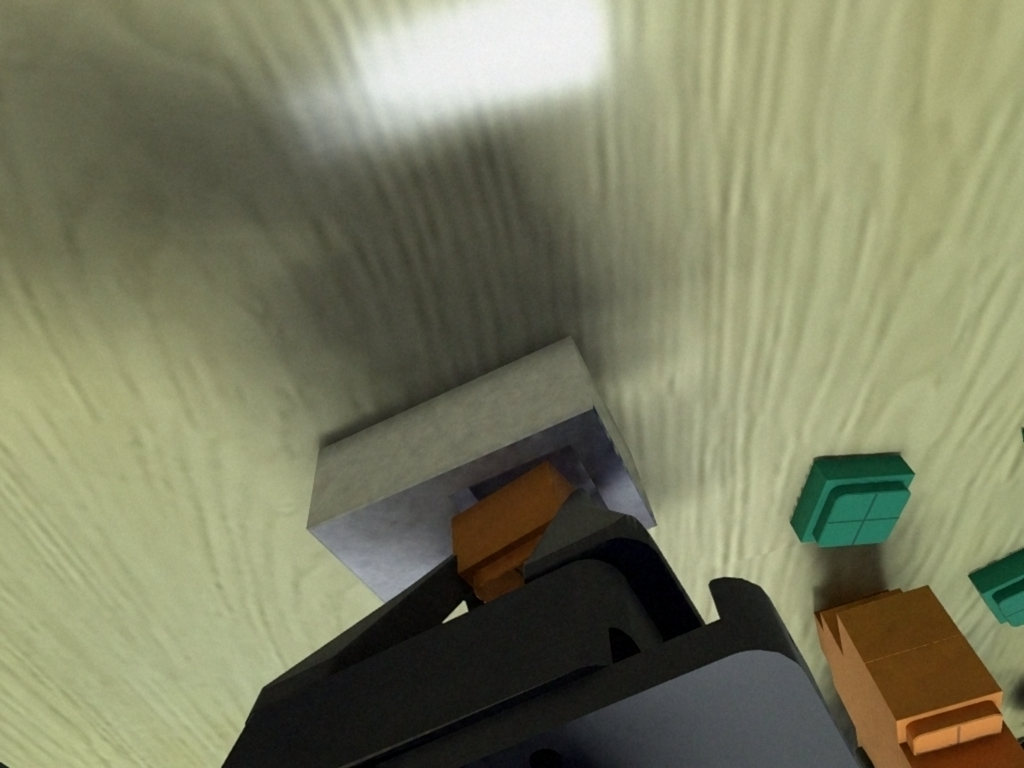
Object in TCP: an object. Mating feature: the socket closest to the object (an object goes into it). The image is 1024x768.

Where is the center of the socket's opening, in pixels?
x=535, y=510

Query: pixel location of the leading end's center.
x=532, y=521

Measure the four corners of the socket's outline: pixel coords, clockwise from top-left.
x=447, y=495, x=570, y=443, x=617, y=524, x=505, y=568

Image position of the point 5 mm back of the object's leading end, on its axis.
x=534, y=535

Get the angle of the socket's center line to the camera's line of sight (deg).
48

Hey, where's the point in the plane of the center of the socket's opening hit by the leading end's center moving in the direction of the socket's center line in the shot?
x=531, y=517

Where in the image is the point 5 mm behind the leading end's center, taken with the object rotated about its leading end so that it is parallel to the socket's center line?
x=534, y=535

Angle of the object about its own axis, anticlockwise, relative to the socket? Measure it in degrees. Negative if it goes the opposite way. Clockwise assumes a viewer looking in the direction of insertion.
10

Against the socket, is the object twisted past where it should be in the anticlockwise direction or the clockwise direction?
anticlockwise

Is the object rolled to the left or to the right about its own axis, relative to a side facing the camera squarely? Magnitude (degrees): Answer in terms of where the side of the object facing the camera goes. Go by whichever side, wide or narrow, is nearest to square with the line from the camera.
28° left

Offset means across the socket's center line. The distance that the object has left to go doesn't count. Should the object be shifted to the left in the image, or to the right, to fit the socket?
It should be shifted to the right.

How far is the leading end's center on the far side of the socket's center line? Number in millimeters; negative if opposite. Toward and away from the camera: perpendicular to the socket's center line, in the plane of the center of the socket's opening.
2.3

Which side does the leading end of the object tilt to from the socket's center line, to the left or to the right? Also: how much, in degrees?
0°

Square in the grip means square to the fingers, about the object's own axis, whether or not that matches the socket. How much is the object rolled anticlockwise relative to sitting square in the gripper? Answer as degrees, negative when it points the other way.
5
